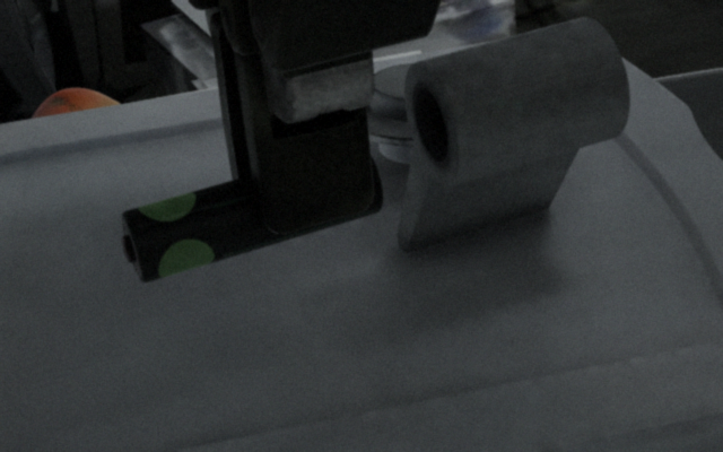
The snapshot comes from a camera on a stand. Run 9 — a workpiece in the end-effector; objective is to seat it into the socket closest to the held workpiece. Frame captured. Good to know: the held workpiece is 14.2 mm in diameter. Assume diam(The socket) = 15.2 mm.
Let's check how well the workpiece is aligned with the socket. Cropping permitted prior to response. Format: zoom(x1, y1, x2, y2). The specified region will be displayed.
zoom(130, 0, 570, 440)
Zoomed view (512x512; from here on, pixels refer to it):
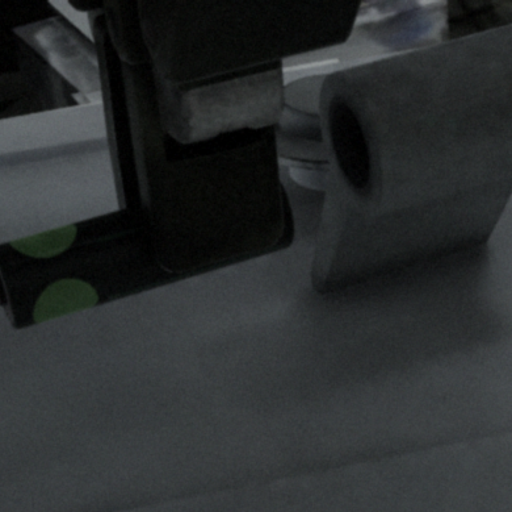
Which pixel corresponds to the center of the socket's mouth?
x=349, y=145
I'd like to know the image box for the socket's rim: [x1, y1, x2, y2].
[331, 102, 369, 188]
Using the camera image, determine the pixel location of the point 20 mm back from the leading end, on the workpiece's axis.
x=171, y=239
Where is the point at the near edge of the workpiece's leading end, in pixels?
x=292, y=204
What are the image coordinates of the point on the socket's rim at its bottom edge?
x=361, y=188
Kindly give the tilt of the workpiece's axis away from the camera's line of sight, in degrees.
72
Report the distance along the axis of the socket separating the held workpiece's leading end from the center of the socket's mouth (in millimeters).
13.6
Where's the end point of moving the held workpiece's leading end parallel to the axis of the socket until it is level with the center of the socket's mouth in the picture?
x=352, y=186
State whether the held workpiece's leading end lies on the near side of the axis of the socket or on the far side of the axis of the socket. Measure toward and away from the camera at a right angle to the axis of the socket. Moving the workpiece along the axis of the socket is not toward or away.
Far side
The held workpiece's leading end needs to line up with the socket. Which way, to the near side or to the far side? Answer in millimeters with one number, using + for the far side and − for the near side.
-4.4
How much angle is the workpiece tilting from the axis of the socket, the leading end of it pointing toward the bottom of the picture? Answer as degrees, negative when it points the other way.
0
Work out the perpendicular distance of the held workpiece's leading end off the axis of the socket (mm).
8.1
